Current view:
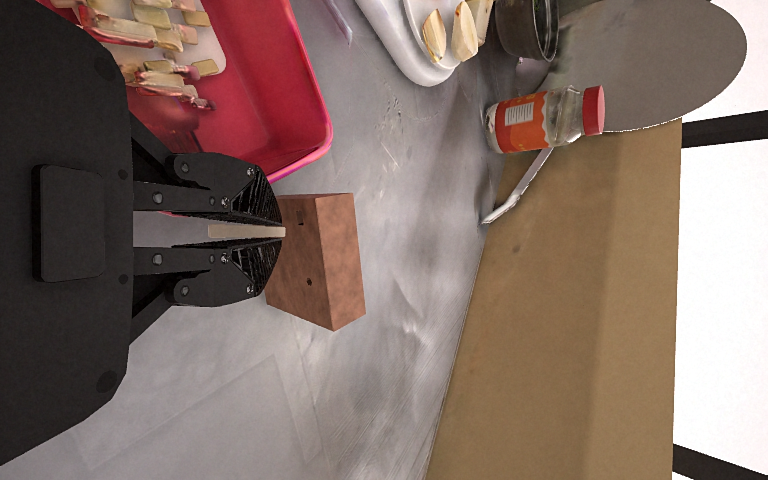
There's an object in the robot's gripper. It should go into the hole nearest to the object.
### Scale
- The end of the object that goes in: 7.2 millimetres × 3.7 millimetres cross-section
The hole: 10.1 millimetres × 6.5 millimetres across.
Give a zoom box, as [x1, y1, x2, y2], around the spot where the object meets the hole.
[220, 180, 320, 280]
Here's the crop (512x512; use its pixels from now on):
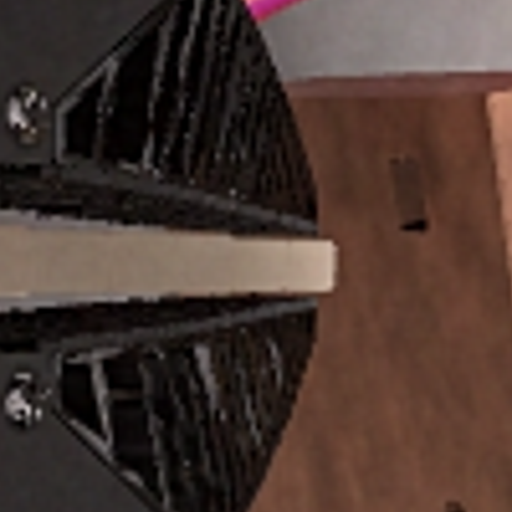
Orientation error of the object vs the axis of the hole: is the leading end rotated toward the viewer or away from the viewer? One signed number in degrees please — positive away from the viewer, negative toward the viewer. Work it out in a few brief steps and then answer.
If it were straight, the object would be seen about 60° from end-on
It's seen about 58° from end-on
Its rear end leans 60 - 58 = 2° toward the viewer, so its leading end points away from the viewer
So: +2
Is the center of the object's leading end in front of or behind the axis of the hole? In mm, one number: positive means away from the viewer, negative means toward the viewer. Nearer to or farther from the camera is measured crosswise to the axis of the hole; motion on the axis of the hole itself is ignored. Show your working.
Leading end at x=329, y=265, hole at x=408, y=194
Gap along the axis ≈ 10.6 mm
Pushed straight in, it lands at x=399, y=249
Its miss has a component of 22.5 px away from the viewer
Scale that way ≈ 4.24 px/mm
Offset = 22.5 / 4.24 = 5.3 mm
So: +5.3
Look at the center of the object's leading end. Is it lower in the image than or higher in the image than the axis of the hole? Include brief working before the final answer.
Leading end at x=329, y=265, hole at x=408, y=194
Gap along the axis ≈ 10.6 mm
Pushed straight in, it lands at x=399, y=249
Its miss has a component of 51.9 px toward the bottom of the picture
Scale that way ≈ 7.63 px/mm
Offset = 51.9 / 7.63 = 6.8 mm
So: Lower
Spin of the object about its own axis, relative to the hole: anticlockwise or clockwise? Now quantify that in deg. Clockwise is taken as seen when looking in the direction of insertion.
Can't tell exactly from this view: somewhere between 22 degrees clockwise and 16 degrees anticlockwise. A closer look or another angle would help.
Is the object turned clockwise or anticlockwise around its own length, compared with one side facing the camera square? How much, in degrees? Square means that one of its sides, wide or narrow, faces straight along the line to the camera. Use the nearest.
Unclear from this view: probably between 14 degrees clockwise and 25 degrees anticlockwise. A closer look or another angle would help.
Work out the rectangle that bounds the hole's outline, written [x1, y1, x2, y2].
[390, 156, 427, 232]
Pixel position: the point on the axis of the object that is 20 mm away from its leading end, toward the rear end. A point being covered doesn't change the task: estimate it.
x=179, y=263
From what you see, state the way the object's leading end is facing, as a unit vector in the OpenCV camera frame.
[0.65, -0.01, 0.76]
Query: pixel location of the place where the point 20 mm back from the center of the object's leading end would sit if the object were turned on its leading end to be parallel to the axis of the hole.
x=181, y=299
